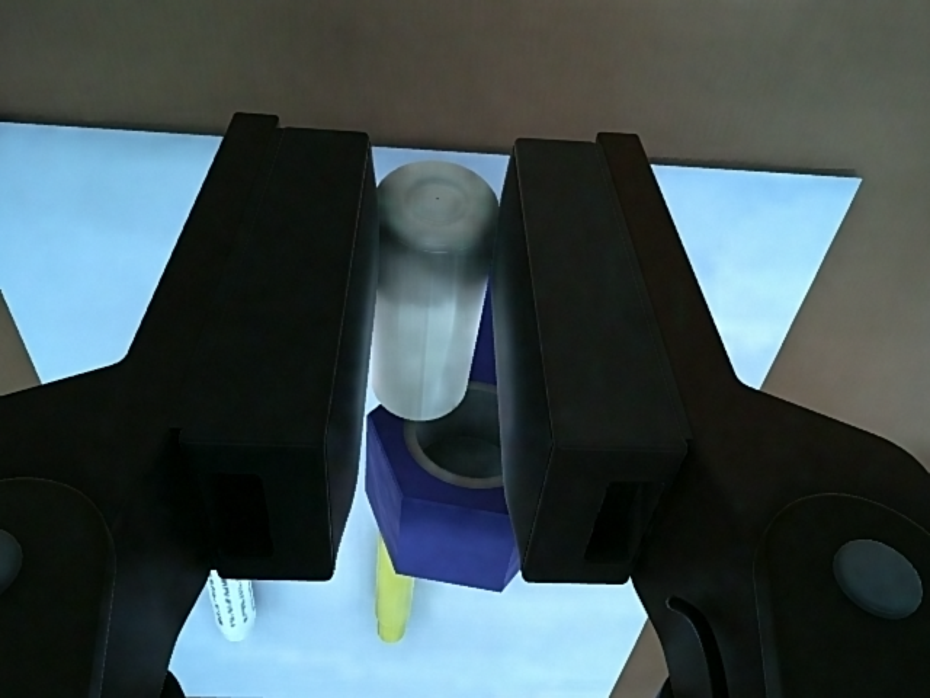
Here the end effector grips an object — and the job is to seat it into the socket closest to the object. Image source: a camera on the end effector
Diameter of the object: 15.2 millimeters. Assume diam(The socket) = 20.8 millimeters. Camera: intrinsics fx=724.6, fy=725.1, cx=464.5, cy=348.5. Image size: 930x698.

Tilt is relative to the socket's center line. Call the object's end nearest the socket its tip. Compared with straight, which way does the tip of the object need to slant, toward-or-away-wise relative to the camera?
Toward the camera
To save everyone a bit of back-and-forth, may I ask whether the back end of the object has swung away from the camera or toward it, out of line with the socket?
Toward
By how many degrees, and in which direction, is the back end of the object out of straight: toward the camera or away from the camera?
13.1°, toward the camera
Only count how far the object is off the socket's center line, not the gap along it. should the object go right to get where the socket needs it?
yes
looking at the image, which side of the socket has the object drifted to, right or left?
left
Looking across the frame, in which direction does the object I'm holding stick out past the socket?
To the left.
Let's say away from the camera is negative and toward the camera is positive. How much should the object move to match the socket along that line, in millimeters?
-4.1 mm
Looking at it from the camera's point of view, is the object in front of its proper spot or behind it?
front
